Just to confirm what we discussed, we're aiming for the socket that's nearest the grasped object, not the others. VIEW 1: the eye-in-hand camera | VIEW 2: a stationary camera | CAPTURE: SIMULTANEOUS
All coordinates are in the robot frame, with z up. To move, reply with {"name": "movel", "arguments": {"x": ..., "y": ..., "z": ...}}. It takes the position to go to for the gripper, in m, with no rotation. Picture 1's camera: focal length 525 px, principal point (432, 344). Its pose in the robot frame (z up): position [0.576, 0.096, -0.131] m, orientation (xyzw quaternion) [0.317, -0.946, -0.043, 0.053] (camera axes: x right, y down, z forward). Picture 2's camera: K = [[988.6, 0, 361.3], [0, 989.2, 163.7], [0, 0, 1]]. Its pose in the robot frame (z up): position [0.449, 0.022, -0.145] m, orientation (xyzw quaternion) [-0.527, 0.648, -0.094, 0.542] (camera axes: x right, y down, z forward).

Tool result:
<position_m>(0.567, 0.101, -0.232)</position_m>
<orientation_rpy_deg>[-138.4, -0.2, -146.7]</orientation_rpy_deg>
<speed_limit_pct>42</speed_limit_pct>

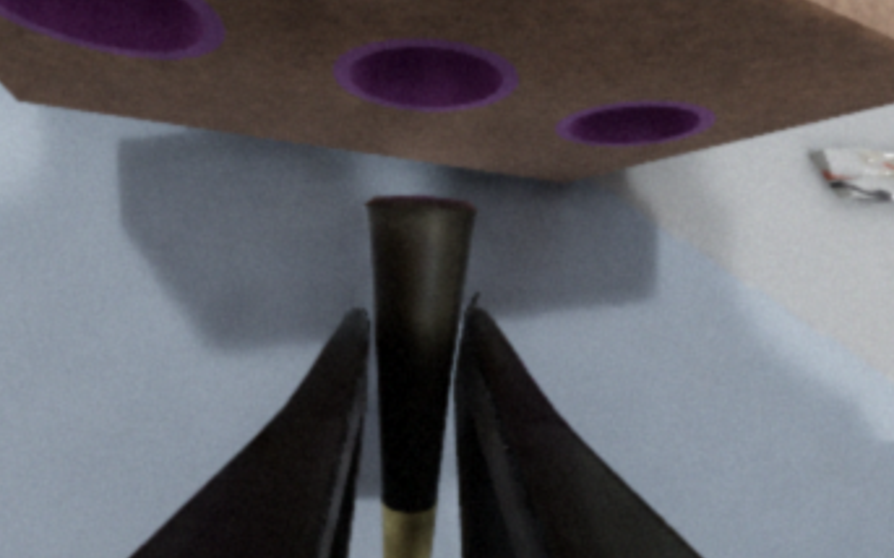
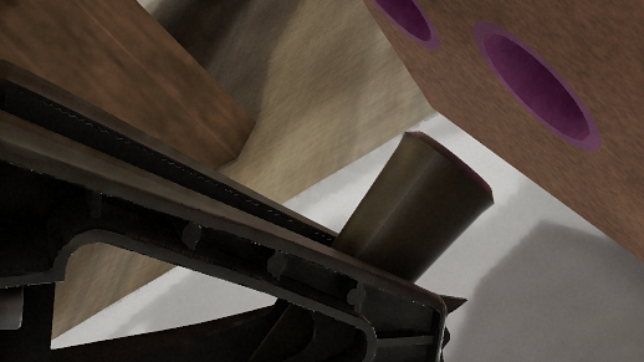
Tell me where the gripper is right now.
(0.567, 0.101, -0.232)
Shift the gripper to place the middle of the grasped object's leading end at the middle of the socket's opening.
{"name": "movel", "arguments": {"x": 0.577, "y": 0.087, "z": -0.233}}
